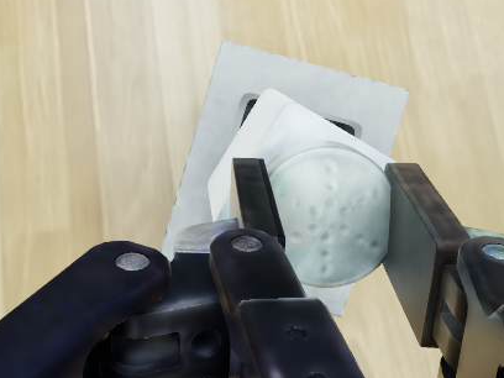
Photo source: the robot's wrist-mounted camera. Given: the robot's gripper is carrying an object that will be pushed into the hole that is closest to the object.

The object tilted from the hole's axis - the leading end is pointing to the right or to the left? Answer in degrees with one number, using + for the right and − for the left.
-8
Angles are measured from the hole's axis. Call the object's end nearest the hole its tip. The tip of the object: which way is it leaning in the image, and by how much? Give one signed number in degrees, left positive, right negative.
8°
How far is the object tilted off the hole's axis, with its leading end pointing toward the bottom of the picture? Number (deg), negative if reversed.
-8
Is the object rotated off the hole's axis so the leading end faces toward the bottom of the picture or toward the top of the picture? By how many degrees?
up, 8°
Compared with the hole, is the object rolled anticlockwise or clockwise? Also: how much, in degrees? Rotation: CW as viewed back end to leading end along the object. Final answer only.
clockwise, 15°
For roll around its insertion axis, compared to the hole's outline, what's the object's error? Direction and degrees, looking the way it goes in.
Clockwise 15°
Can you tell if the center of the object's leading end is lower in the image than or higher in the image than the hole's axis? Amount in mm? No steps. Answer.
0 mm
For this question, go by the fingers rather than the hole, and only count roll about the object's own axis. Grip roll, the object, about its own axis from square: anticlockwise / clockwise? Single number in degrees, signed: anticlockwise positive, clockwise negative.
-29
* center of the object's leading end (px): [286, 166]
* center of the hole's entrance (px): [285, 166]
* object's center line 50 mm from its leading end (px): [315, 203]
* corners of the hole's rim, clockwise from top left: [243, 90], [365, 124], [329, 243], [209, 206]
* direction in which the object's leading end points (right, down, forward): [0.04, -0.11, 0.99]
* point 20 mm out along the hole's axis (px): [284, 167]
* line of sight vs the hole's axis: 1°
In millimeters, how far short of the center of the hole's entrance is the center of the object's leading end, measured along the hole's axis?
Unclear from nearly end-on: roughly 2 to 27 mm. A side view would help.
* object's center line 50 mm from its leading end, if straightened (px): [284, 171]
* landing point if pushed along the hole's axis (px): [287, 166]
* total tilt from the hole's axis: 12°
